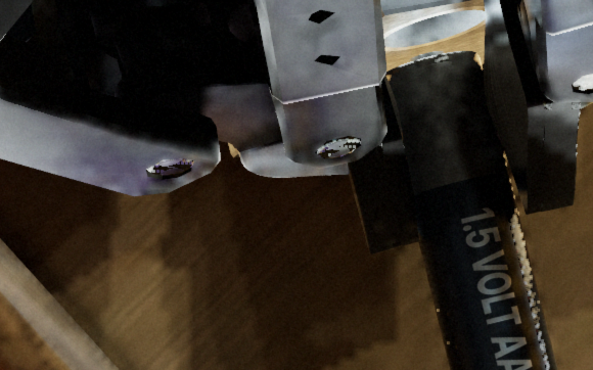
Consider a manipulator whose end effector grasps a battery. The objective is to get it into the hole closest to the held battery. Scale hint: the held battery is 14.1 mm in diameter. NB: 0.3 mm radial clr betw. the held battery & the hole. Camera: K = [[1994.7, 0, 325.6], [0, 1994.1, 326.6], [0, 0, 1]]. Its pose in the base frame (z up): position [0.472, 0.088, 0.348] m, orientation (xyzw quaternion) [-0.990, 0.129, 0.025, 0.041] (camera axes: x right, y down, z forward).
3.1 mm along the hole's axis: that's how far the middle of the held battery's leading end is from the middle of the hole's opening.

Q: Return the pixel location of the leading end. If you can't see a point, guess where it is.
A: (425, 55)
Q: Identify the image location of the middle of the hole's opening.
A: (434, 29)
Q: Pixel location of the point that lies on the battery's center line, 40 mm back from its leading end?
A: (497, 341)
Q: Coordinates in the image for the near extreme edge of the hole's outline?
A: (431, 17)
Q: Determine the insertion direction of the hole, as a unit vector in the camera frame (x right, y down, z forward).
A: [-0.25, -0.96, 0.09]
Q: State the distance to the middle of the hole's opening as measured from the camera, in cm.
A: 27.4 cm
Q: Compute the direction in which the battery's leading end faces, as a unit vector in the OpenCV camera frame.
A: [-0.24, -0.97, 0.04]
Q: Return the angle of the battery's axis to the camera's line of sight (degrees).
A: 81°
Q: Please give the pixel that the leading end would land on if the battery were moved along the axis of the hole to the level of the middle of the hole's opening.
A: (419, 33)
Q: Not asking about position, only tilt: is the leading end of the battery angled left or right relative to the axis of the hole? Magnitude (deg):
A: right, 1°
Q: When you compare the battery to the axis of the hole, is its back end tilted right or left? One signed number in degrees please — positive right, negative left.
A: -1
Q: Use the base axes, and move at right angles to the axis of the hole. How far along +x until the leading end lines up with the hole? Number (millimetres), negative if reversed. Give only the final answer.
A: +2.1
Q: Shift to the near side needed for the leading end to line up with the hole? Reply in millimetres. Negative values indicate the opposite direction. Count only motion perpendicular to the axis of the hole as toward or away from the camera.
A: +0.3
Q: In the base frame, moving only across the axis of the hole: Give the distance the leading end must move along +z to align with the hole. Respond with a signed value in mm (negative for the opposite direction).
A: +0.4
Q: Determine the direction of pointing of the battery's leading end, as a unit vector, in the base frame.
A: [0.02, 1.00, 0.05]
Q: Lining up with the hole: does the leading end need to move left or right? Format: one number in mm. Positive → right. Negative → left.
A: +2.1
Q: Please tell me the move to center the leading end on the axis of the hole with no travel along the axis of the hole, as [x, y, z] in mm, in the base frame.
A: [2.1, 0.0, 0.4]
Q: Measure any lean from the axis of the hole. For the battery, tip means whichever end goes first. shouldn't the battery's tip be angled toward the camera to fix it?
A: no
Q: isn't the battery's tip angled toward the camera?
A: yes
